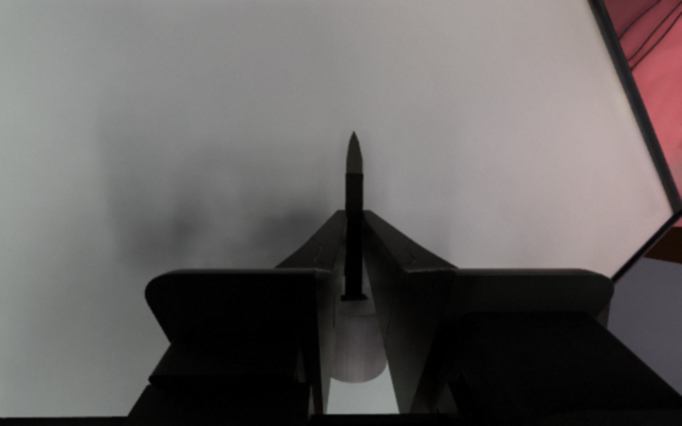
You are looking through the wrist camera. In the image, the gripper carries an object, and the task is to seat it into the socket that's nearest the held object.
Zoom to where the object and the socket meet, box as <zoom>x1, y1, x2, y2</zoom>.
<zoom>310, 210, 420, 320</zoom>
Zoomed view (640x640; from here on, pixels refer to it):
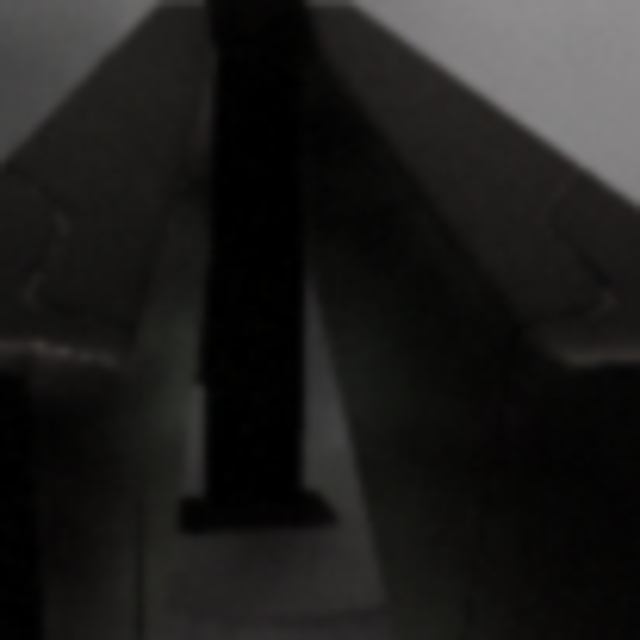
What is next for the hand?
Roll the object 5° counterclockwise, as seen from its back end. Then slide it straight in.
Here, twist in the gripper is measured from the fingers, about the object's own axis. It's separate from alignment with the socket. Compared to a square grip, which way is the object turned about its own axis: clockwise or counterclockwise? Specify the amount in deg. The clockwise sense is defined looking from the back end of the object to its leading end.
Unclear from this view: somewhere between 18° clockwise and 12° counterclockwise. I'd look again from closer, or from another side.
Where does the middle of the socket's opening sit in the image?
(251, 510)
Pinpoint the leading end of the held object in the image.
(252, 502)
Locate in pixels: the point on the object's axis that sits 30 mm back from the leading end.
(256, 151)
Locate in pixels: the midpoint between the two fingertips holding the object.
(239, 60)
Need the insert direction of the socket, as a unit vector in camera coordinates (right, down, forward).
[-0.03, 1.00, 0.07]
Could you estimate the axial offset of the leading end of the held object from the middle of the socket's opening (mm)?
1 mm
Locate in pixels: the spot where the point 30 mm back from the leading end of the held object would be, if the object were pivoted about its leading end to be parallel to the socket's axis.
(265, 151)
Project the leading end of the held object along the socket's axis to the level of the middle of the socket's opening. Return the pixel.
(252, 511)
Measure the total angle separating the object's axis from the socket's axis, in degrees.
1°
